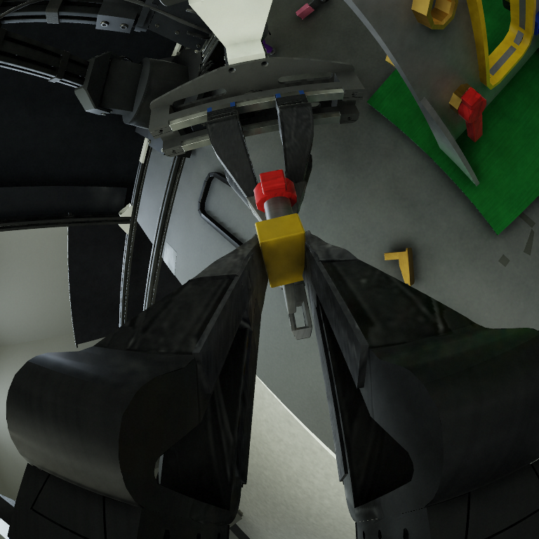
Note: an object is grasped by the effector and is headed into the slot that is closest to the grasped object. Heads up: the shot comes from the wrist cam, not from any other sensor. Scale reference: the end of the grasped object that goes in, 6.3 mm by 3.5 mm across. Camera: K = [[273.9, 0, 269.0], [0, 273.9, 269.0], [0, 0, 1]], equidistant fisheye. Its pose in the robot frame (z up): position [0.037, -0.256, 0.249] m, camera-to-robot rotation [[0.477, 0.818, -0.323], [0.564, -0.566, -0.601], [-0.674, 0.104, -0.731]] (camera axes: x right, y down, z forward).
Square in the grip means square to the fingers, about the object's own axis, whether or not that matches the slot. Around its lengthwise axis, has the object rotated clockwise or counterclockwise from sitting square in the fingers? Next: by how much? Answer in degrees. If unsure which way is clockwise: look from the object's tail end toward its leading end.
counterclockwise, 10.7°
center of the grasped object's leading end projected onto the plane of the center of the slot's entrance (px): (291,310)
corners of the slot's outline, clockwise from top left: (291,304), (302,302), (307,326), (296,328)
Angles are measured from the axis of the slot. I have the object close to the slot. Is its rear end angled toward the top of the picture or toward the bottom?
Top
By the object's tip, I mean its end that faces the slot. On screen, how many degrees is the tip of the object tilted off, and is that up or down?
19.9°, down
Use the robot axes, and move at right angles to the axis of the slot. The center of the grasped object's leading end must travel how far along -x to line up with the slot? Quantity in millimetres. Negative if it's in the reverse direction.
-3
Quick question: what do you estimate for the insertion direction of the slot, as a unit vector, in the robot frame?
[-0.05, -0.67, -0.74]
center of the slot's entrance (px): (299,315)
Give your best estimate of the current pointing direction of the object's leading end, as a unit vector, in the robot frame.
[0.26, -0.74, -0.62]
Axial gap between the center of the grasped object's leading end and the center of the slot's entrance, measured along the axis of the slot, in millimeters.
Hard to tell when looking along the axis: probably 0 to 11 mm. A side view would settle it.
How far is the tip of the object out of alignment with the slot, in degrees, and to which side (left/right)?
2.3 degrees, right
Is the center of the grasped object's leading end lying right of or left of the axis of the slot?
left
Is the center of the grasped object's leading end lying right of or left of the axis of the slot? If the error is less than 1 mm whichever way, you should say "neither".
left
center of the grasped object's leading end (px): (291,309)
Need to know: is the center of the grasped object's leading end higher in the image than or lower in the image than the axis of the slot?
higher
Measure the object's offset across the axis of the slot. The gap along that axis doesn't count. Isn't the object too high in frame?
Yes
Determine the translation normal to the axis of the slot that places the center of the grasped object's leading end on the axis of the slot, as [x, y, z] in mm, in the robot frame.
[3.5, 1.1, -1.3]
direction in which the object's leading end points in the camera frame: [0.13, 0.57, 0.81]
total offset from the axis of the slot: 4 mm
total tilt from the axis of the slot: 20.0°
